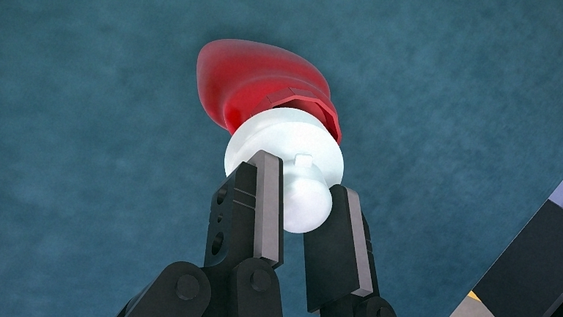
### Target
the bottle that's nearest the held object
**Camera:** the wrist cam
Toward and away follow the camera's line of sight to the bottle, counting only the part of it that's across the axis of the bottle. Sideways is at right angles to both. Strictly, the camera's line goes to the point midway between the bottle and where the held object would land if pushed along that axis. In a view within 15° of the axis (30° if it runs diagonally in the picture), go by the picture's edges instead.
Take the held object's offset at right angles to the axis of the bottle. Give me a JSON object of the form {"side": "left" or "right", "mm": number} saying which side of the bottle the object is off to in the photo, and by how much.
{"side": "left", "mm": 9.1}
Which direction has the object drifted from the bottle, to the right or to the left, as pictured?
It has drifted to the left.
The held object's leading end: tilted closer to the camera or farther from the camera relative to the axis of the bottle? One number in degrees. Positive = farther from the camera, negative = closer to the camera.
-6.6
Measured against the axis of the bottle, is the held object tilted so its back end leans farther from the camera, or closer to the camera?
farther
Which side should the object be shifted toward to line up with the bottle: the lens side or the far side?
the lens side
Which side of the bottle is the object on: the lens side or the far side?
the far side
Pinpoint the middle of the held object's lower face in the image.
(279,158)
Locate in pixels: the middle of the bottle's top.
(296,141)
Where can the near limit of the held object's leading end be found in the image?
(254,114)
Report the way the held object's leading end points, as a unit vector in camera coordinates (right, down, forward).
[-0.23, -0.46, 0.86]
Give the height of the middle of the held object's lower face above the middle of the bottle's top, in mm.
4.1 mm
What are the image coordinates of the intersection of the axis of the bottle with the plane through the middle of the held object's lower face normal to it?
(298,144)
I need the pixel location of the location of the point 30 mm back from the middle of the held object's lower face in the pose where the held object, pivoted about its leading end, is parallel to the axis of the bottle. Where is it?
(295,193)
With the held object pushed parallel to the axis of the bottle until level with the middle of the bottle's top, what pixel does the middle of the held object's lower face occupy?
(277,154)
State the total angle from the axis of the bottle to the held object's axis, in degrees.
6.6 deg
